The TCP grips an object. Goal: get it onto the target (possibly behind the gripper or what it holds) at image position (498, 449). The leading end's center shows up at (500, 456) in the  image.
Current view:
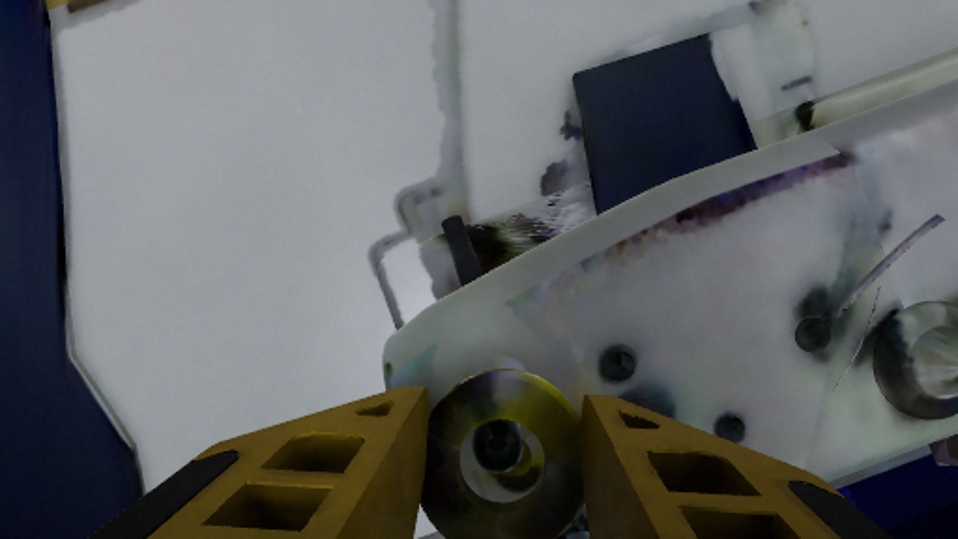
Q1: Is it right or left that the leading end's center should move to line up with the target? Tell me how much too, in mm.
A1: left, 0.2 mm
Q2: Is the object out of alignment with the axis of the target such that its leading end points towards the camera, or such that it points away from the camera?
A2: away
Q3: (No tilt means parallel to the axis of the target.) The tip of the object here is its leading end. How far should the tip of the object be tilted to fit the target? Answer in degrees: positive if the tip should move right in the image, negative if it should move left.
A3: -4°
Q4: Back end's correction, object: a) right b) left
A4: a
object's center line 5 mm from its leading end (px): (499, 464)
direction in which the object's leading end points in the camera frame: [0.07, 0.07, 1.00]
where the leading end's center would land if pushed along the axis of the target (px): (499, 448)
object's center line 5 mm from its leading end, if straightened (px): (501, 466)
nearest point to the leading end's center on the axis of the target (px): (499, 457)
